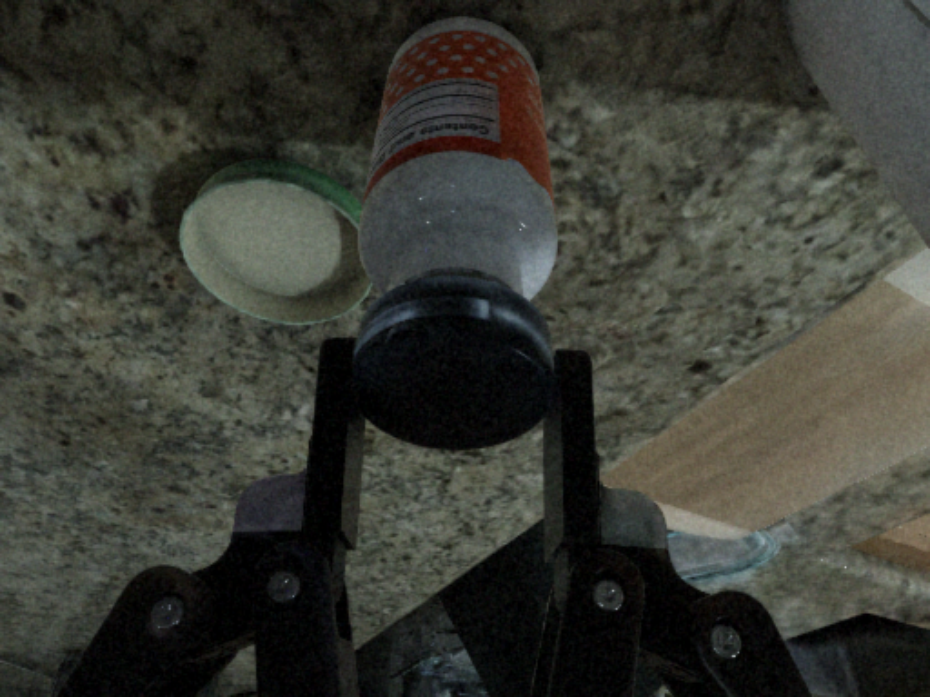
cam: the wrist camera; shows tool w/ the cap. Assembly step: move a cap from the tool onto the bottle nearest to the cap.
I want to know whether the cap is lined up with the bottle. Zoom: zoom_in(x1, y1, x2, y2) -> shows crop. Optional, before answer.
zoom_in(290, 180, 610, 500)
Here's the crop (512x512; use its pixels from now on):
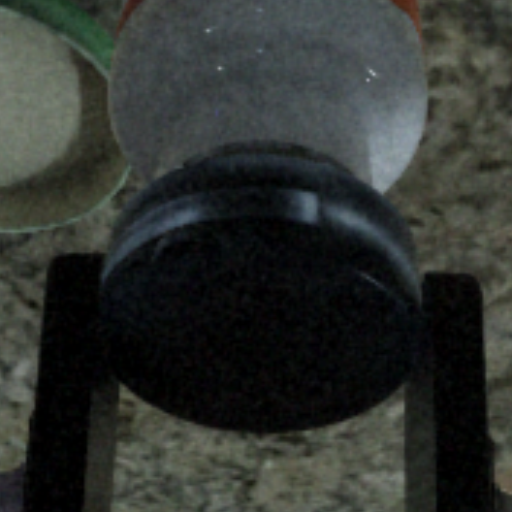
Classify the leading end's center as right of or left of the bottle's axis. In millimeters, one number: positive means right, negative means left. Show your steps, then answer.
Leading end at (262, 264), bottle at (263, 222)
Gap along the axis ≈ 13.7 mm
Pushed straight on, it lands at (265, 189)
Its miss has a component of 0.3 px right
Scale that way ≈ 7.11 px/mm
Offset = 0.3 / 7.11 = 0.0 mm
Final answer: 0.0
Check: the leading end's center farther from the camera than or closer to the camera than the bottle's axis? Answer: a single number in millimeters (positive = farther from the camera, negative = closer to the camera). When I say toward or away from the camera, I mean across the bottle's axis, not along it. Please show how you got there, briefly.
Leading end at (262, 264), bottle at (263, 222)
Gap along the axis ≈ 13.7 mm
Pushed straight on, it lands at (265, 189)
Its miss has a component of 32.7 px closer to the camera
Scale that way ≈ 4.96 px/mm
Offset = 32.7 / 4.96 = 6.6 mm
Final answer: -6.6
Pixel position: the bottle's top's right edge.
(374, 226)
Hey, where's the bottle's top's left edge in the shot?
(151, 218)
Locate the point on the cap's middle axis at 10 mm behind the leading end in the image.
(259, 325)
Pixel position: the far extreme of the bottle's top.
(261, 293)
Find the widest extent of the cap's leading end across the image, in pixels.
311 px
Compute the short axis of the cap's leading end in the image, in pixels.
202 px
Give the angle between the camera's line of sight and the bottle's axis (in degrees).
47 deg
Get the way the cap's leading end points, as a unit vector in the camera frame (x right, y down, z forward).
[0.02, -0.77, 0.64]
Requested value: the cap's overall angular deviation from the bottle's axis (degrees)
1 deg
